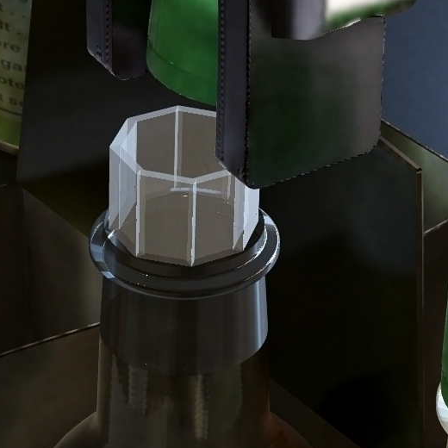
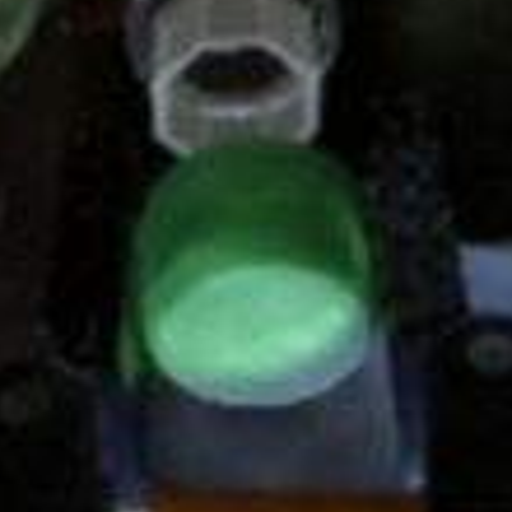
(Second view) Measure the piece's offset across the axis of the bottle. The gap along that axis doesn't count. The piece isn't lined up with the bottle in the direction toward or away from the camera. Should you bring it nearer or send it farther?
Nearer
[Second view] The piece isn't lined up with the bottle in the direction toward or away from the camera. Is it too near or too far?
Too far
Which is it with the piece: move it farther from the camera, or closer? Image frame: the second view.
Move it closer to the camera, 9.2 mm.
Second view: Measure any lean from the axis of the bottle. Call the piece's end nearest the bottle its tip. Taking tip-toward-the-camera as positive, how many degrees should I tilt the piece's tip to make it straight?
-6 degrees
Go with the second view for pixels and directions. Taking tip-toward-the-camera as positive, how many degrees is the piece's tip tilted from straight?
6 degrees
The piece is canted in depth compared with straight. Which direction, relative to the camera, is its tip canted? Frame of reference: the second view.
Toward the camera
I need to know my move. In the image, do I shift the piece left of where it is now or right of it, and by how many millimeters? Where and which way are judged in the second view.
Left of it, 1.6 mm
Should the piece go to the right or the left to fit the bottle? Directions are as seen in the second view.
It should go to the left.
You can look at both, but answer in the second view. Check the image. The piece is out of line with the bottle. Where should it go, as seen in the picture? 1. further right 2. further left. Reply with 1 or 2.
2
